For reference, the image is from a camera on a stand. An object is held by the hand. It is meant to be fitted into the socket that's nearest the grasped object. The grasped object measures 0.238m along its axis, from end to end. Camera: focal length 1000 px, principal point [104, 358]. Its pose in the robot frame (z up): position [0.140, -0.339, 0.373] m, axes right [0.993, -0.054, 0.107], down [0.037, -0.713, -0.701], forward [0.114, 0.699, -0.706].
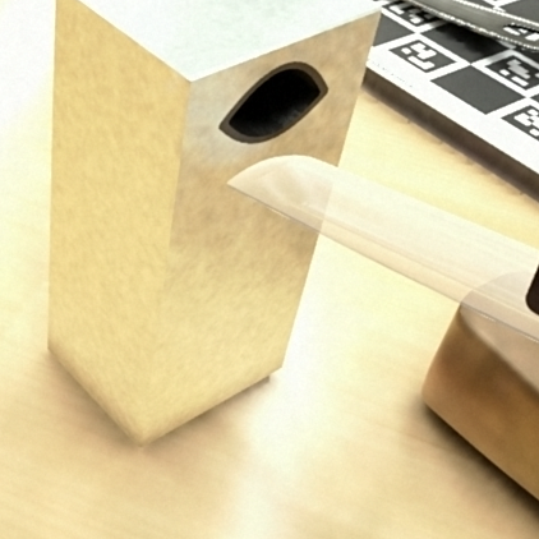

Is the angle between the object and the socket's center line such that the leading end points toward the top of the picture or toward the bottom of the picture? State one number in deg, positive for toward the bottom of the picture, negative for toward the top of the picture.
10.4
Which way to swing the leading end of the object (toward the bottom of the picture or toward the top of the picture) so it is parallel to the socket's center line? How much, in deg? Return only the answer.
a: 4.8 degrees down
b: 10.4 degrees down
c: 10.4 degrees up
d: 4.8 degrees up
c
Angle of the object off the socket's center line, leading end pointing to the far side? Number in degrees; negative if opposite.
6.8
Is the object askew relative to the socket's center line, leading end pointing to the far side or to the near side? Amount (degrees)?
far side, 6.8 degrees
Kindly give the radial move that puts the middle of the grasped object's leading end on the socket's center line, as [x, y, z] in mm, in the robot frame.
[3.1, 2.1, 7.8]
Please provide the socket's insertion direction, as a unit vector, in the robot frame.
[-0.55, 0.83, 0.00]
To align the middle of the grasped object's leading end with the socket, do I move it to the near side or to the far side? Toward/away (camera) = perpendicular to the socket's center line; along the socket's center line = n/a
near side
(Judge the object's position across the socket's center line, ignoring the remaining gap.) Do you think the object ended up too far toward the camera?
No
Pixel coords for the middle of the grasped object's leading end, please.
[260, 169]
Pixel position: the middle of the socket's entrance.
[276, 103]
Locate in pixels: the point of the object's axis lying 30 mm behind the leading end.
[436, 247]
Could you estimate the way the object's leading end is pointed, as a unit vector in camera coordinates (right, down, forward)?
[-0.62, -0.44, 0.65]
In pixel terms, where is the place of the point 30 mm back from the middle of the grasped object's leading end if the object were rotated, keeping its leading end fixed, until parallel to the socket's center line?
[420, 291]
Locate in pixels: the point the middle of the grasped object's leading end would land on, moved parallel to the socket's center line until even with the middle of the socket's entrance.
[245, 157]
